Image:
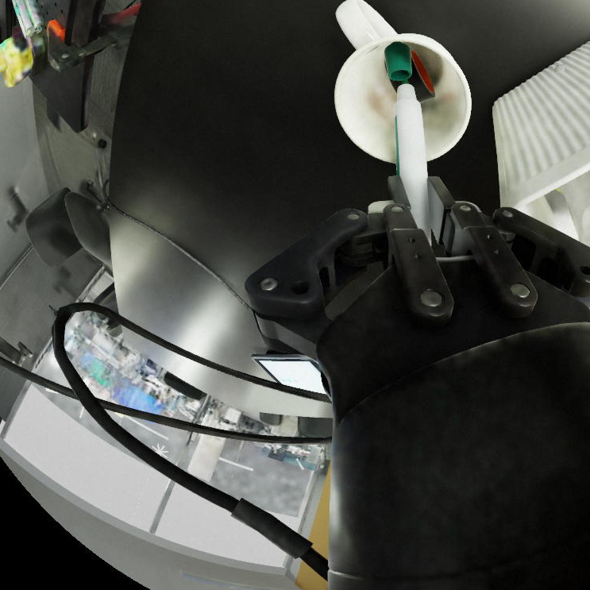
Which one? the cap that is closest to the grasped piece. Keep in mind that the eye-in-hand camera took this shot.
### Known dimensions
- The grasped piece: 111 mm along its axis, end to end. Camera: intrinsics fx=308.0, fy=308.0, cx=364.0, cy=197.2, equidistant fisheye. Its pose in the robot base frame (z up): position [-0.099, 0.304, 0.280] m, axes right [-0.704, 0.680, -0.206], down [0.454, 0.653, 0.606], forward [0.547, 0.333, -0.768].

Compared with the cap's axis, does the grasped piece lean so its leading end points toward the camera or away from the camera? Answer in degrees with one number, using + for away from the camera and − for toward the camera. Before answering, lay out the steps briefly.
Leading end at (405, 80)
50 mm back along its center line: (410, 145)
If it were straight, that would be at (410, 149)
The difference has a component of 3.4 px toward the camera
At about 0.55 px/mm, that's 3.4 / 0.55 = 6.2 mm
Its back end leans asin(6.2 / 50) = 7° that way, so its leading end points away from the camera
Final answer: +7
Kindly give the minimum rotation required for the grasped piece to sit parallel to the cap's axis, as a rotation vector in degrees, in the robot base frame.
[-6, 4, -1]
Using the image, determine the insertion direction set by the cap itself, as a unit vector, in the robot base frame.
[-0.33, -0.59, -0.73]
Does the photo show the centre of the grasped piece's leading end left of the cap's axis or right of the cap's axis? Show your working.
Leading end at (405, 80), cap at (400, 75)
Gap along the axis ≈ 6.7 mm
Pushed straight in, it lands at (404, 72)
Its miss has a component of 4.4 px right
Scale that way ≈ 1.44 px/mm
Offset = 4.4 / 1.44 = 3.1 mm
Final answer: right
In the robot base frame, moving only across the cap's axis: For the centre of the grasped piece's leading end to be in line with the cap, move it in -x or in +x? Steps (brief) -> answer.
Move right ≈ -3.1 mm, along [-0.80, 0.59, -0.12]
Move away from the camera ≈ 3.3 mm, along [0.50, 0.54, -0.67]
x: -3.1 × -0.8 + 3.3 × 0.5 = 4.1 mm
Final answer: +x
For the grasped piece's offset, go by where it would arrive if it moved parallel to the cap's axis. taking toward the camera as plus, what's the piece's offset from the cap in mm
+3.3 mm
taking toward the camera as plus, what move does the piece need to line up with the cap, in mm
-3.3 mm
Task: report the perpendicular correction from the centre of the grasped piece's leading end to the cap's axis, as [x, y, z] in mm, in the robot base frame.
[4.1, -0.1, -1.8]
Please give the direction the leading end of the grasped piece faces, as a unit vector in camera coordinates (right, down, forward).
[0.00, -0.95, 0.30]
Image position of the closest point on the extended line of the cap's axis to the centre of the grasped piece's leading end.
(400, 83)
